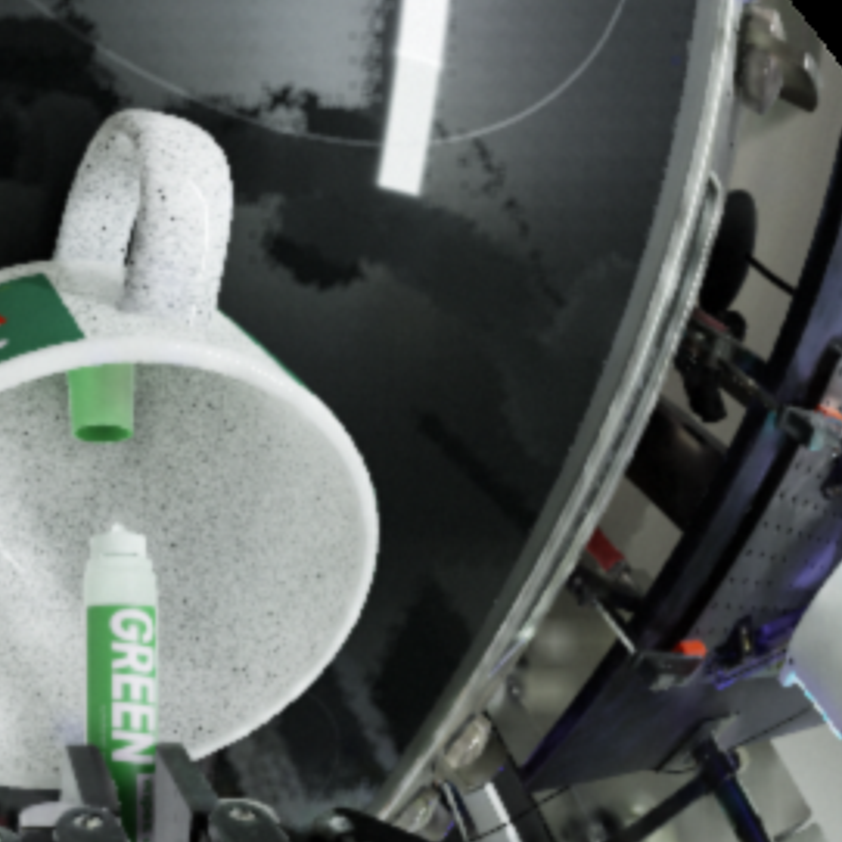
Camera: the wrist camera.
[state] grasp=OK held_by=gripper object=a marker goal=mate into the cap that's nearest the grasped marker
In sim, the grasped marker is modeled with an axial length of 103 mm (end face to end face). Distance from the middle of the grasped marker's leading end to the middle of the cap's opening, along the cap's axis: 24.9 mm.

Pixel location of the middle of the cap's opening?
(102, 433)
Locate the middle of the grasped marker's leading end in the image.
(117, 523)
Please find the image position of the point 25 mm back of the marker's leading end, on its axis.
(120, 624)
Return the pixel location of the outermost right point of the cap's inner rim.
(130, 433)
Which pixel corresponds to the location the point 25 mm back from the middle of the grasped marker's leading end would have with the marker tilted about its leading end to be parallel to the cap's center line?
(117, 625)
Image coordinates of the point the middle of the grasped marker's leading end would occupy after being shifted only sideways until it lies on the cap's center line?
(103, 527)
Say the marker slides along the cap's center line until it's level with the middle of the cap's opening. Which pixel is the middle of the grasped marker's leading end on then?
(116, 428)
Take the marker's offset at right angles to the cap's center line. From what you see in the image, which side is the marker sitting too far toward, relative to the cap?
The right
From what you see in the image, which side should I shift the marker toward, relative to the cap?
The left
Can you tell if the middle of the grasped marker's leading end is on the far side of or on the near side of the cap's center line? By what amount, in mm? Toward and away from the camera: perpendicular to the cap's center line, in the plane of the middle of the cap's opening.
Hard to tell from this view: probably between 10.0 mm to the near side and 1.0 mm to the far side. A closer look or another angle would help.
